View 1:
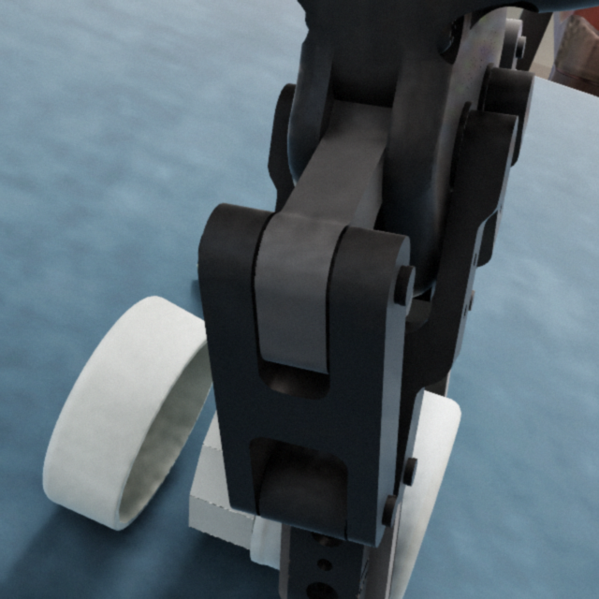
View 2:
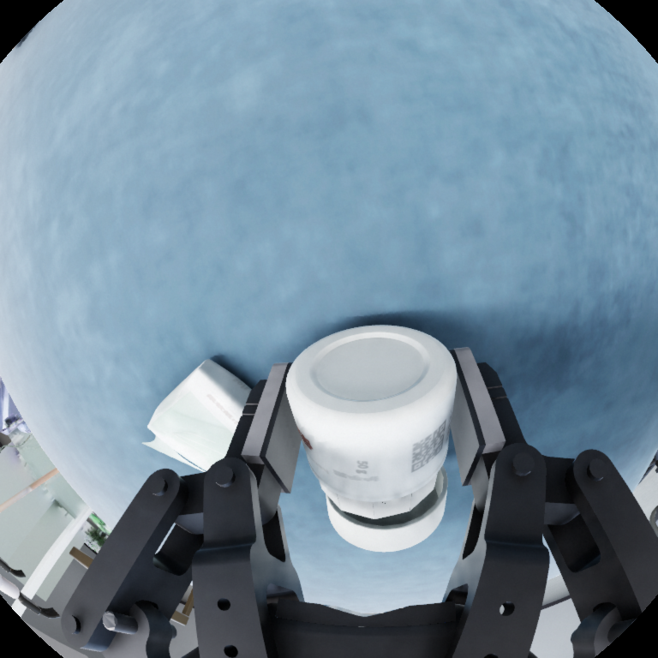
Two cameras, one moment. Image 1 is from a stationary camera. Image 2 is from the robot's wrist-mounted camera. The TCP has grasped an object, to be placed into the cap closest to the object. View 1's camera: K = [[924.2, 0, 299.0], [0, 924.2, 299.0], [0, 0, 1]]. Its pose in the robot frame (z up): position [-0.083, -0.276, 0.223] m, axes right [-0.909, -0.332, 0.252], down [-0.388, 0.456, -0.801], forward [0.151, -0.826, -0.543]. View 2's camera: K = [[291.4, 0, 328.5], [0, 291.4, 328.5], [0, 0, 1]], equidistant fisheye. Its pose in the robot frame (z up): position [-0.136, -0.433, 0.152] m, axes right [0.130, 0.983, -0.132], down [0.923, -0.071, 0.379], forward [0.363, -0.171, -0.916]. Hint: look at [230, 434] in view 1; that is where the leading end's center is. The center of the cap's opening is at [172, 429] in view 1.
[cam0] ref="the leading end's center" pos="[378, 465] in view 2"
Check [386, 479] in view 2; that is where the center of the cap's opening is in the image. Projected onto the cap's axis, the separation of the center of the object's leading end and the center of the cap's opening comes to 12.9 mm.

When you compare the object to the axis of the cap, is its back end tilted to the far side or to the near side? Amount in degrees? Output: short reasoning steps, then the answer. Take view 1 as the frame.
If it were straight, the object would be seen about 83° from end-on
It's seen about 78° from end-on
Its back end leans 83 - 78 = 5° to the near side, so its leading end points to the far side
=> near side, 5 degrees

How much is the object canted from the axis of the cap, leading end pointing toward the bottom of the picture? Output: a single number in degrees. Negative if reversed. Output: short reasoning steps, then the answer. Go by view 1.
Leading end at [230, 434]
30 mm back along its center line: [351, 478]
If it were straight, that would be at [345, 492]
The difference has a component of 15.1 px toward the top of the picture
At about 4.41 px/mm, that's 15.1 / 4.41 = 3.4 mm
Its back end leans asin(3.4 / 30) = 7° that way, so its leading end points toward the bottom of the picture
=> 7

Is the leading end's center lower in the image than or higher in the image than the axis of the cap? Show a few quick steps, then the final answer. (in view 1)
Leading end at [230, 434], cap at [172, 429]
Gap along the axis ≈ 12.9 mm
Pushed straight in, it lands at [181, 410]
Its miss has a component of 20.8 px toward the top of the picture
Scale that way ≈ 4.3 px/mm
Offset = 20.8 / 4.3 = 4.8 mm
=> higher
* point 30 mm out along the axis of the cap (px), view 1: [286, 486]
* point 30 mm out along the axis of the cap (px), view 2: [385, 425]
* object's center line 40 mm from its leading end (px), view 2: [371, 386]
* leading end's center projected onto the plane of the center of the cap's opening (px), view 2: [379, 486]
